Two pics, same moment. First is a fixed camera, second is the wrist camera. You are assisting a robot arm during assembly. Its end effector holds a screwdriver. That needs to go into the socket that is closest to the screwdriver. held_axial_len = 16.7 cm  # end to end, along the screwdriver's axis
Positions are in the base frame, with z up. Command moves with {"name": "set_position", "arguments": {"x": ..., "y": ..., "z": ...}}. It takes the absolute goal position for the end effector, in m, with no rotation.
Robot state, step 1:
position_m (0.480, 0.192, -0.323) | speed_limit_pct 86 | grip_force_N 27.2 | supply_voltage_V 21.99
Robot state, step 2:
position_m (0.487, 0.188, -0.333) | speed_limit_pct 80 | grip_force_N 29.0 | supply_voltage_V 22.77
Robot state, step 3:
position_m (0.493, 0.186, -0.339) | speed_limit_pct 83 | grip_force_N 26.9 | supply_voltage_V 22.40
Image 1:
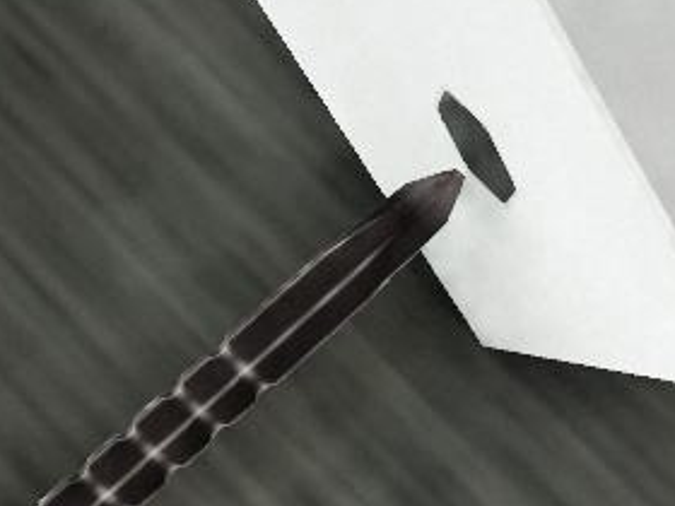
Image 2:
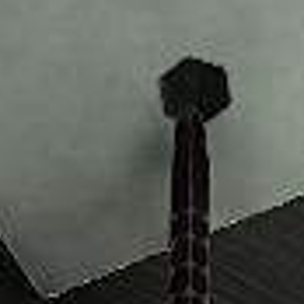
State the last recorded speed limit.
83%
